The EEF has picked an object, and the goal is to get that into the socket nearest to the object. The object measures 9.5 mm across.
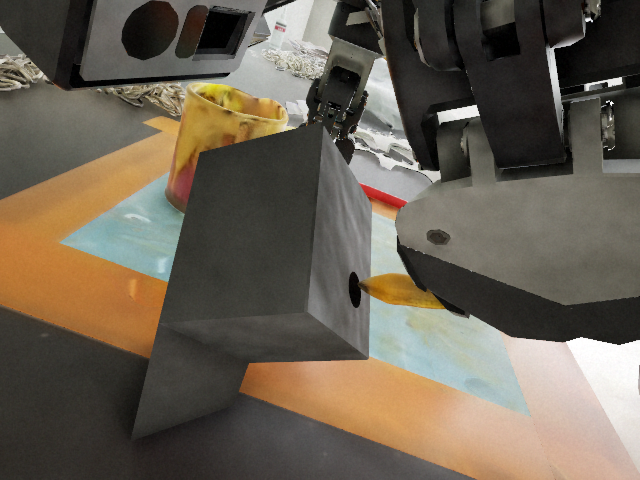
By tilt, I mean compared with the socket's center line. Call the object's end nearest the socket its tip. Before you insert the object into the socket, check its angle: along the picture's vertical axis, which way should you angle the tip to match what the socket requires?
Down
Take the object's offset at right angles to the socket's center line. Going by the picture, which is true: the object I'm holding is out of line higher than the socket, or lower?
higher
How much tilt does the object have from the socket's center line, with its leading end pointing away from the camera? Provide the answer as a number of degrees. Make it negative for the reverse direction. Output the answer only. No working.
6.8
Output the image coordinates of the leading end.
(357, 284)
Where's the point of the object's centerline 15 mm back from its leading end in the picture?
(402, 290)
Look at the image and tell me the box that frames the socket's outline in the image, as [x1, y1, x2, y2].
[348, 271, 361, 308]
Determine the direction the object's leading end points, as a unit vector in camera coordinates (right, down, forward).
[-0.86, -0.07, 0.50]
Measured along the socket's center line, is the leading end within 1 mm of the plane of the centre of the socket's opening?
Yes
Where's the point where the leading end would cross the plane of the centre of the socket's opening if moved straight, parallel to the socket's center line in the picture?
(354, 284)
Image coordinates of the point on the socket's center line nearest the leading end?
(357, 289)
